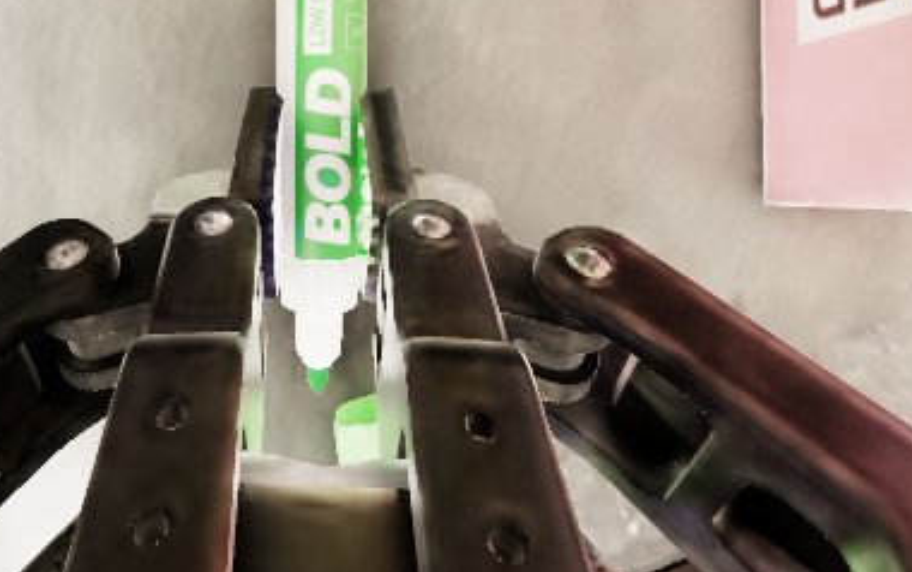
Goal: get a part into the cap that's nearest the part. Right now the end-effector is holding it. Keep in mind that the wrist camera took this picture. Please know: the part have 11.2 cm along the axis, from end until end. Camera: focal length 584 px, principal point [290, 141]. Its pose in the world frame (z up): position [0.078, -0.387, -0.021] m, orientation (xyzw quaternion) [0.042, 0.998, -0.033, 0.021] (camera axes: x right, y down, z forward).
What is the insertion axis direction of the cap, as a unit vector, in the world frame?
[-0.13, 0.99, 0.00]

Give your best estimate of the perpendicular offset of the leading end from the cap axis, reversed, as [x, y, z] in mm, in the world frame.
[-9.2, -1.2, -3.4]

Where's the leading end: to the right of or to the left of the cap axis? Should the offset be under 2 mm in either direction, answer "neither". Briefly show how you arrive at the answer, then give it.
Leading end at [318, 391], cap at [367, 409]
Gap along the axis ≈ 6.9 mm
Pushed straight in, it lands at [325, 425]
Its miss has a component of 44.8 px left
Scale that way ≈ 4.77 px/mm
Offset = 44.8 / 4.77 = 9.4 mm
Answer: left

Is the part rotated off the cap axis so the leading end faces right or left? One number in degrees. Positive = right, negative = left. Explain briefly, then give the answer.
Leading end at [318, 391]
50 mm back along its center line: [320, 151]
If it were straight, that would be at [268, 155]
The difference has a component of 51.6 px right
At about 4.82 px/mm, that's 51.6 / 4.82 = 10.7 mm
Its tail end leans asin(10.7 / 50) = 12° that way, so its leading end points left
Answer: -12

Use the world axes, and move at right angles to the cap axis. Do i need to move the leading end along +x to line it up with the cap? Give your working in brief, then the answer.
Move right ≈ 9.4 mm, along [-0.99, -0.13, -0.04]
Move to the far side ≈ 3.1 mm, along [0.04, 0.00, -1.00]
x: 9.4 × -0.99 + 3.1 × 0.04 = -9.2 mm
Answer: no

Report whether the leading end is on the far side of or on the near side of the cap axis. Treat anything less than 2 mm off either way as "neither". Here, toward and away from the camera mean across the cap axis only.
near side

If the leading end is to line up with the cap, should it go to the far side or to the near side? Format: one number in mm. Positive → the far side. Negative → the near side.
+3.1

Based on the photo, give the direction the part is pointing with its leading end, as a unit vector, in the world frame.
[0.09, 0.99, -0.14]

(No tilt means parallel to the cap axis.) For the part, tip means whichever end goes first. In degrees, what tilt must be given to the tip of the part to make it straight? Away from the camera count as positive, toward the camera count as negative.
-9°

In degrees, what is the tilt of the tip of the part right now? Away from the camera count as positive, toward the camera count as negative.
+9°
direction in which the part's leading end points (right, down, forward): [0.00, 1.00, 0.08]
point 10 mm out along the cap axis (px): [357, 362]
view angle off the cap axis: 69°
